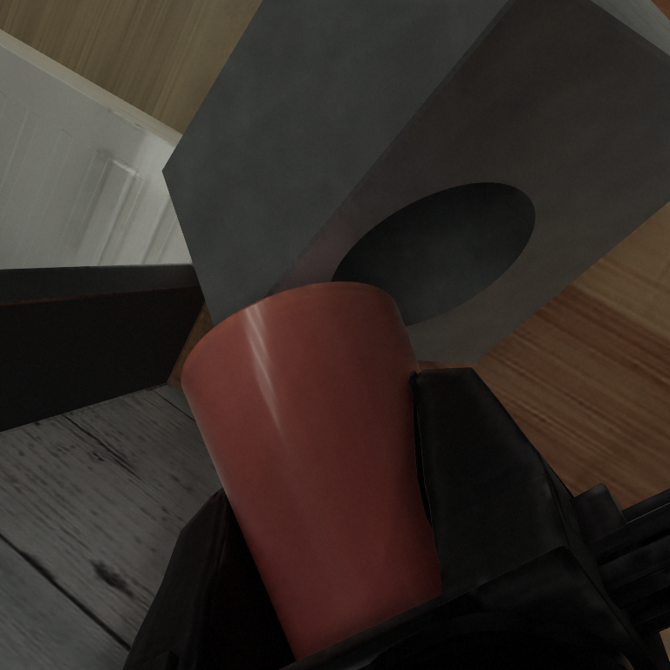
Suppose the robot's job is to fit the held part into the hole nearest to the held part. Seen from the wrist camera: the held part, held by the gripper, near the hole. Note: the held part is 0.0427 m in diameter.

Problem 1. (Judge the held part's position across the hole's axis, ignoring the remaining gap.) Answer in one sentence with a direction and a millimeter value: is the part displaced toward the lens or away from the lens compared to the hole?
It is displaced 11.4 mm toward the lens.

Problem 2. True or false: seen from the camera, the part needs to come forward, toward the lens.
False

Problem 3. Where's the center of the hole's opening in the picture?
(432, 264)

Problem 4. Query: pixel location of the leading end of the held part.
(292, 351)

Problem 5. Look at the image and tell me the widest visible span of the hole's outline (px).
227 px

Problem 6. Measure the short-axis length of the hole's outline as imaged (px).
113 px

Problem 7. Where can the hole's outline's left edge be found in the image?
(332, 311)

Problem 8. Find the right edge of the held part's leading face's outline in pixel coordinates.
(396, 304)

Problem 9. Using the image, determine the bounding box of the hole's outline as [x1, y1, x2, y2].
[329, 182, 534, 329]

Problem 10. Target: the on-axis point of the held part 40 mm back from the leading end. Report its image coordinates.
(371, 555)

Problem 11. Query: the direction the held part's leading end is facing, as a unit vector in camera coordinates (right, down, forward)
[-0.34, -0.81, 0.47]

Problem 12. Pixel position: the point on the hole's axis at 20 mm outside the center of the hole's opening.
(475, 343)

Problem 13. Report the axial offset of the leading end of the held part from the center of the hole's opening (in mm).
11.0 mm

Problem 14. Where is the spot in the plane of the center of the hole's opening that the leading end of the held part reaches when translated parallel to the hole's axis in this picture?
(274, 305)

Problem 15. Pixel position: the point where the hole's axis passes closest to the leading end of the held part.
(455, 306)
